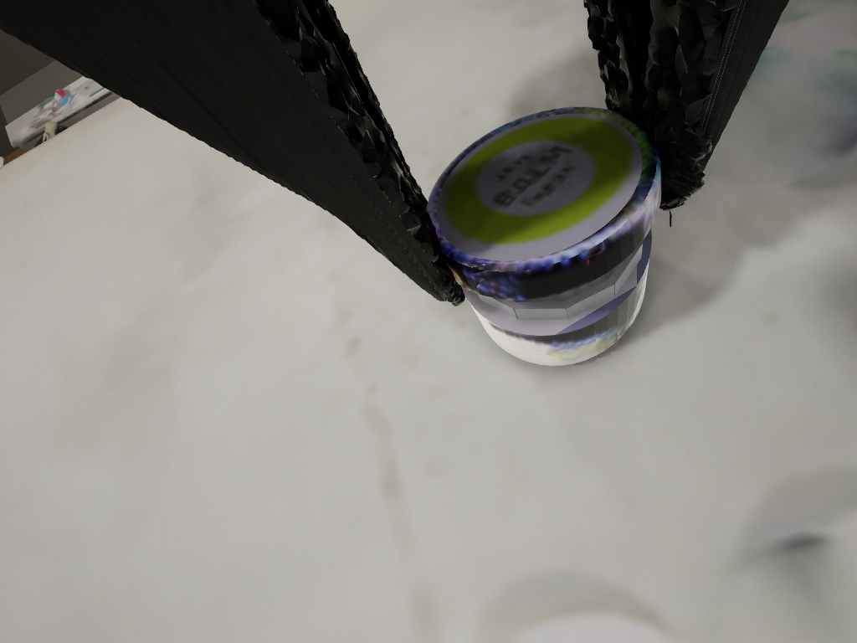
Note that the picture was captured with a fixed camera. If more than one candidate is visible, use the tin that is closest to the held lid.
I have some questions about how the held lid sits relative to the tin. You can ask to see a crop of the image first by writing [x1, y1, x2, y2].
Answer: [400, 70, 730, 400]
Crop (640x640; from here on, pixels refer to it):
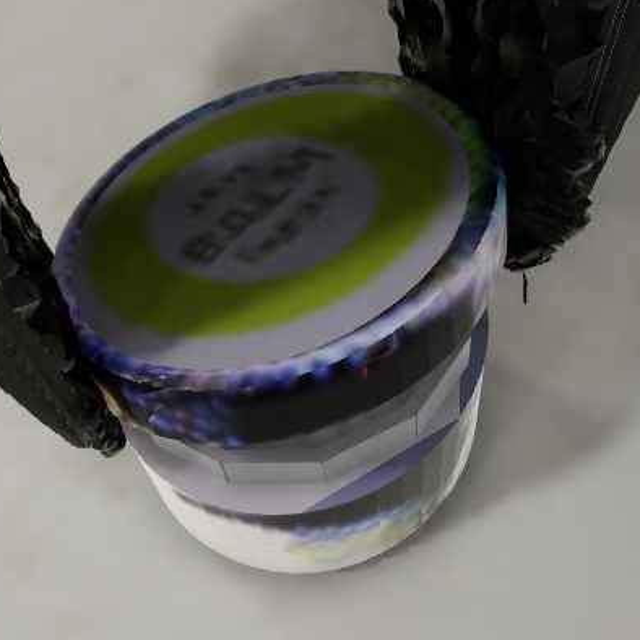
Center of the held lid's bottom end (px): [270, 268]
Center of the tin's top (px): [280, 306]
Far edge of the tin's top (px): [252, 175]
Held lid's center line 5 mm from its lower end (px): [259, 226]
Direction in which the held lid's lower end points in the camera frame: [0.37, 0.56, 0.74]
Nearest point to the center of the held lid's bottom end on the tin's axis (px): [272, 269]
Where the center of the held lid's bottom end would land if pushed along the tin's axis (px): [278, 304]

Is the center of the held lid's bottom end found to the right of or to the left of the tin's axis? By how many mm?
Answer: 0 mm

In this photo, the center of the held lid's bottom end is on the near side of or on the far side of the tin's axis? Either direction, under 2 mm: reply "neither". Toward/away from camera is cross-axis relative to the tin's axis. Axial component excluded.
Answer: neither

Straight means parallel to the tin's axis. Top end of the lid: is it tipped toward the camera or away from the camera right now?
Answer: away

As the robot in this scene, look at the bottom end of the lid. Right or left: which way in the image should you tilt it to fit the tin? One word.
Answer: left

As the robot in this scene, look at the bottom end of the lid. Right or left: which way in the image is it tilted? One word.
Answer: right
